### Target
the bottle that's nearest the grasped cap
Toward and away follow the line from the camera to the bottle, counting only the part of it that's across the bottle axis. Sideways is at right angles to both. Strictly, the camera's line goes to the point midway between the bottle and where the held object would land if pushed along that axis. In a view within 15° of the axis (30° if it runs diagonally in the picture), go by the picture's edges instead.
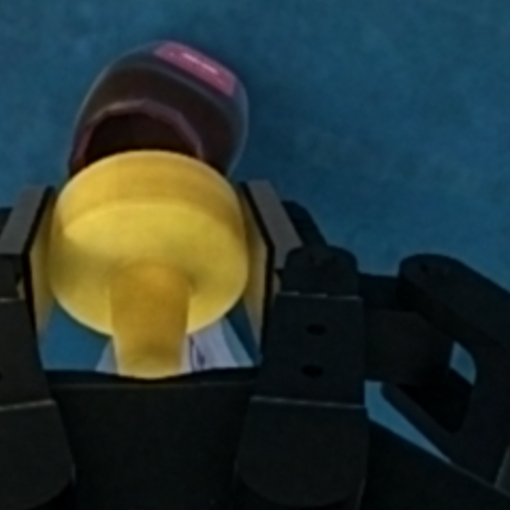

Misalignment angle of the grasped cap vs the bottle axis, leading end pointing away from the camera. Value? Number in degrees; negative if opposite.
-18
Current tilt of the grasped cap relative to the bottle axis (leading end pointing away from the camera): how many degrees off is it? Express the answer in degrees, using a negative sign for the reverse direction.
-18
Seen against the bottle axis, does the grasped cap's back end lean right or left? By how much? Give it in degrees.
19° right
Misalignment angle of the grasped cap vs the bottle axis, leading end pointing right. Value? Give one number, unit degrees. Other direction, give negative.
-19
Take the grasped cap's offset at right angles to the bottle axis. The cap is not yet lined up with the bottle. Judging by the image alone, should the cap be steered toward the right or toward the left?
Toward the left
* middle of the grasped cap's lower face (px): [147, 225]
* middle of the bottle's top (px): [133, 173]
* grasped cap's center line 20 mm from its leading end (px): [148, 293]
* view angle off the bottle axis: 16°
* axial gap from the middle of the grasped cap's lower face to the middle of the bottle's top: 3.1 cm
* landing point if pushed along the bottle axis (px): [164, 188]
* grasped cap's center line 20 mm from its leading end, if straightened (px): [132, 257]
